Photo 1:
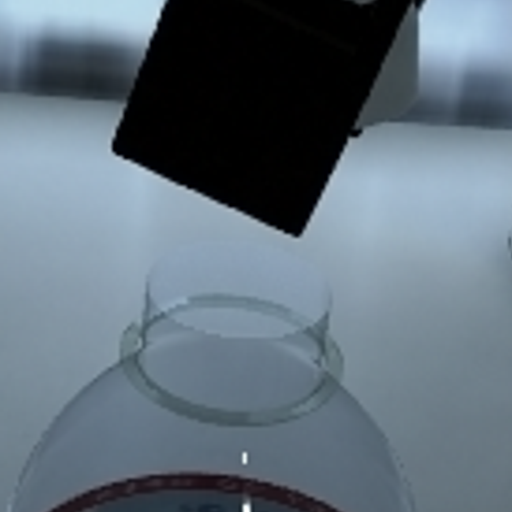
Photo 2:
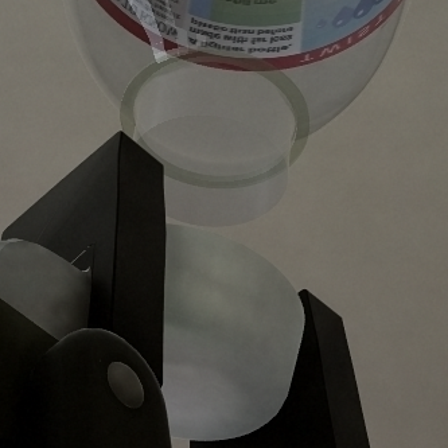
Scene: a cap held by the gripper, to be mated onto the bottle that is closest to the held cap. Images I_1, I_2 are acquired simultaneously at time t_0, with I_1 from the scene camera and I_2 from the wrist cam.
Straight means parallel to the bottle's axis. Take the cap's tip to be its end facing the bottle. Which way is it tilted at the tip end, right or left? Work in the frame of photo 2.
right
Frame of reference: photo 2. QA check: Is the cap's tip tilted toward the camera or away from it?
The tip is tilted 2° toward the camera.
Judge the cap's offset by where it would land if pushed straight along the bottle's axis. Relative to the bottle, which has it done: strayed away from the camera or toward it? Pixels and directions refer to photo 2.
toward
